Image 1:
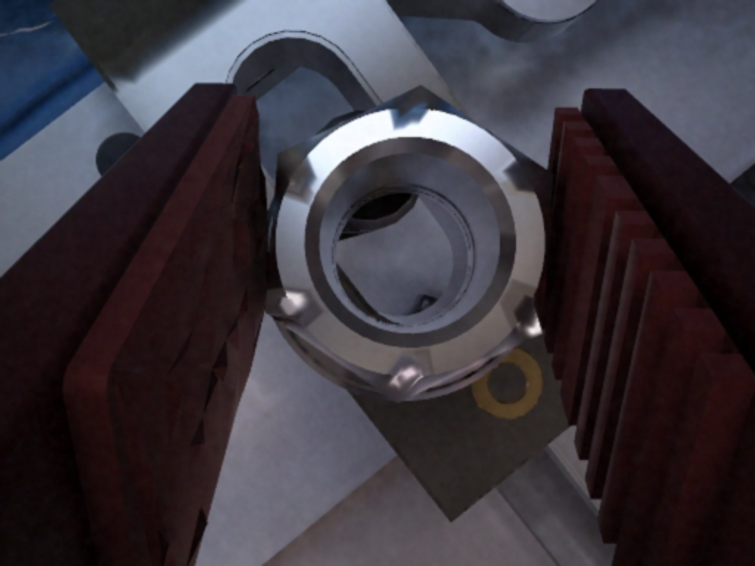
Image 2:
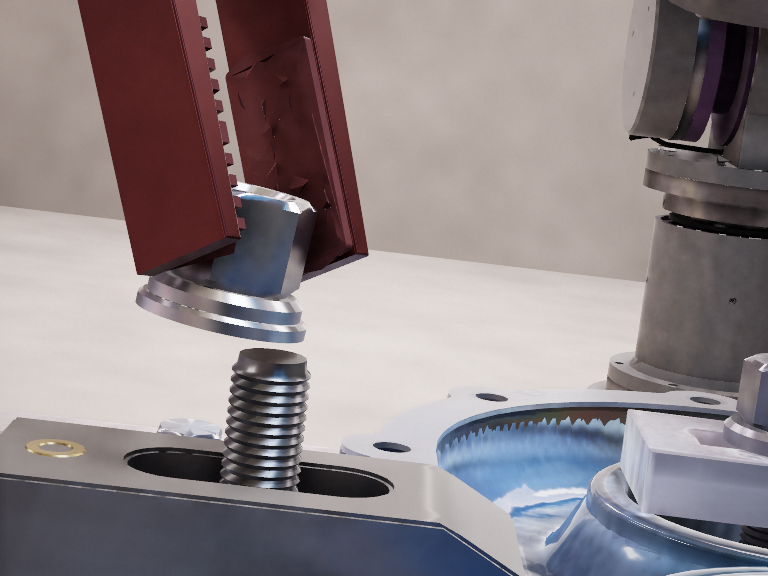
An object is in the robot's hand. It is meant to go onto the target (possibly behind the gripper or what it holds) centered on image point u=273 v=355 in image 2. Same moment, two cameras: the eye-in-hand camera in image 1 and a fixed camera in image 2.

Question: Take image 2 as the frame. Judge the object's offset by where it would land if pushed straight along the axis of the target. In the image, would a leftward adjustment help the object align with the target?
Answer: No
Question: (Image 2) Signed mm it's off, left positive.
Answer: 10.5 mm
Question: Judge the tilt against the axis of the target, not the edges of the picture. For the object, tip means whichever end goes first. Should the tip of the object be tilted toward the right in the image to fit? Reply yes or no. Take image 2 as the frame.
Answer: yes
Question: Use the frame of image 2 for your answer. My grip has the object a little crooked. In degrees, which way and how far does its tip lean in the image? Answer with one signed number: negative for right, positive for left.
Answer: 7°
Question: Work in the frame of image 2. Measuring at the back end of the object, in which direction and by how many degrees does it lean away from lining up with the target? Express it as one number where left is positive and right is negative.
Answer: -7°
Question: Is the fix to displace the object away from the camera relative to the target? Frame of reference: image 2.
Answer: No
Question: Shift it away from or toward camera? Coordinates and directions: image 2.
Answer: Toward
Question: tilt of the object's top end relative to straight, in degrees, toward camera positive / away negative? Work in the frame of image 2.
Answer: -3°
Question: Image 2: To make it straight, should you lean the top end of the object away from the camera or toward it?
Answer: toward
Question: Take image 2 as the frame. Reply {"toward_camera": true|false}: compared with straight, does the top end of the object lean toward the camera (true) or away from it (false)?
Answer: {"toward_camera": false}
